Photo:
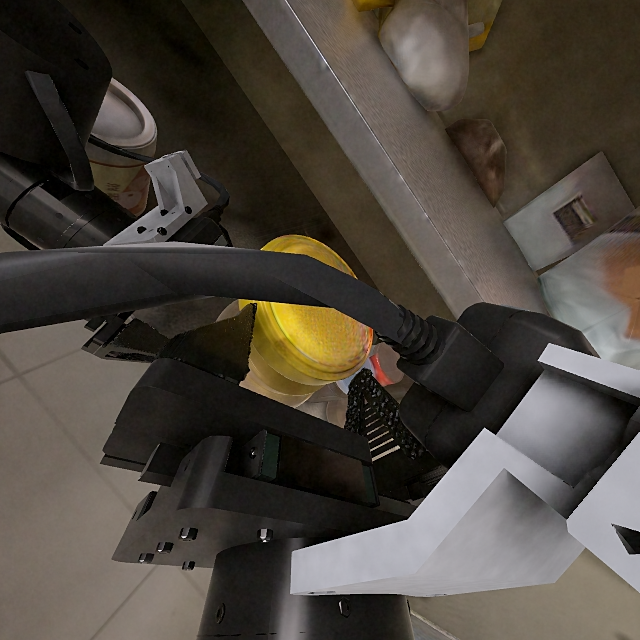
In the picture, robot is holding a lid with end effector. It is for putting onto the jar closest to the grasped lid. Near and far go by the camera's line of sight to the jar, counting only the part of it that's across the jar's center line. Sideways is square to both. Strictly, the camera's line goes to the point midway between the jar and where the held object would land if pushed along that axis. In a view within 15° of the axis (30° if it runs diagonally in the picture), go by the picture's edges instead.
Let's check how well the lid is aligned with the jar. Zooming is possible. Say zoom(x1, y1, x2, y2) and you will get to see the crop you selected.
zoom(140, 170, 390, 420)
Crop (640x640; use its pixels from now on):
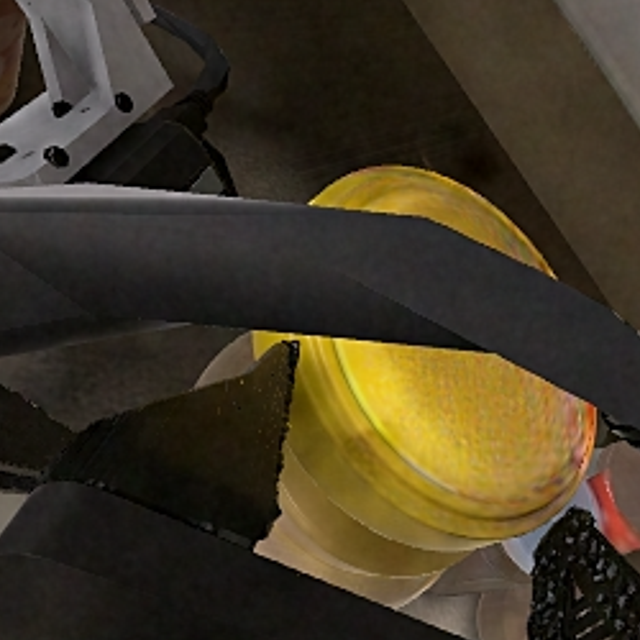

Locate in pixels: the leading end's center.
(434, 360)

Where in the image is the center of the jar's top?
(402, 418)

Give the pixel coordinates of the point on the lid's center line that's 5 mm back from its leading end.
(443, 355)

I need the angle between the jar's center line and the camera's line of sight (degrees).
38°

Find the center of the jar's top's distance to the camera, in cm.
21.6 cm

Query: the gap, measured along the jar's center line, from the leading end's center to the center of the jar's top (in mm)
35.0 mm

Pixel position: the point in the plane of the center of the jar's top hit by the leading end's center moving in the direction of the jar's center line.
(379, 398)

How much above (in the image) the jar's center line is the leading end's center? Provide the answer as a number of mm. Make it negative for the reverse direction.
10.6

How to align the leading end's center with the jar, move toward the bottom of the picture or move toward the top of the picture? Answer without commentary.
down

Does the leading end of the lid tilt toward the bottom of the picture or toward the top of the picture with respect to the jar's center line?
up

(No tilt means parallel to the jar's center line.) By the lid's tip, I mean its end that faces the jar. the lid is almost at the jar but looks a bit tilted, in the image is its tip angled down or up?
its tip is angled up.

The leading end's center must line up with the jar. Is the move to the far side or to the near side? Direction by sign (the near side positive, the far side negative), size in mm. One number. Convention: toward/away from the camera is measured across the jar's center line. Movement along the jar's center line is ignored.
-3.9

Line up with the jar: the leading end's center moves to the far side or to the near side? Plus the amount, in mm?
far side, 3.9 mm

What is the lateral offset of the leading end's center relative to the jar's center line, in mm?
11.3 mm
